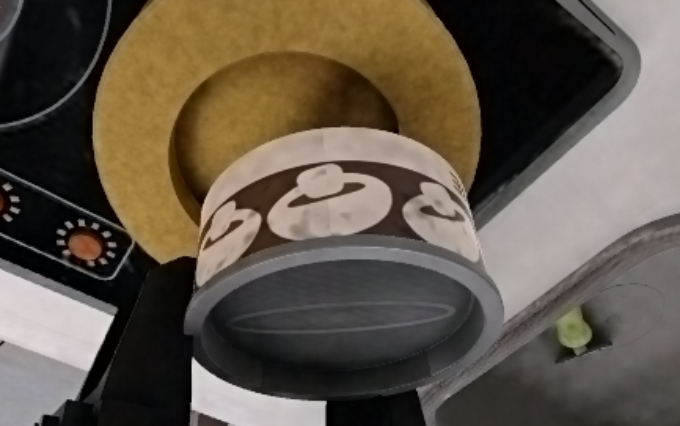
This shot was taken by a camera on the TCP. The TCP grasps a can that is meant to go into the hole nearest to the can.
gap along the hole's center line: 24.9 mm
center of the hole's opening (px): (286, 171)
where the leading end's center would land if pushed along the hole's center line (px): (326, 176)
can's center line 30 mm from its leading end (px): (340, 339)
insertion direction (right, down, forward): [0.00, -0.66, 0.76]
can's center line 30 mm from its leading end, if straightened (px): (341, 317)
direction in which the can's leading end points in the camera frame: [-0.01, -0.82, 0.57]

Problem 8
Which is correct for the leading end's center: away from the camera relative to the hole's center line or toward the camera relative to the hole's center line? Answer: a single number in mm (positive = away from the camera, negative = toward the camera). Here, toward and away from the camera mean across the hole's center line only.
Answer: +2.4

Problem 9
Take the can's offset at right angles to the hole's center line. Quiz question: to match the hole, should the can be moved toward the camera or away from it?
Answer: Toward it
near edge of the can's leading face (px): (332, 126)

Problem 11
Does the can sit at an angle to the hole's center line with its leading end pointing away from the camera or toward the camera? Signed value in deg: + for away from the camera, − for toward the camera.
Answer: -14
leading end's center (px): (332, 229)
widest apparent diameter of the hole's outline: 237 px
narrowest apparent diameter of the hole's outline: 210 px
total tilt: 14 degrees
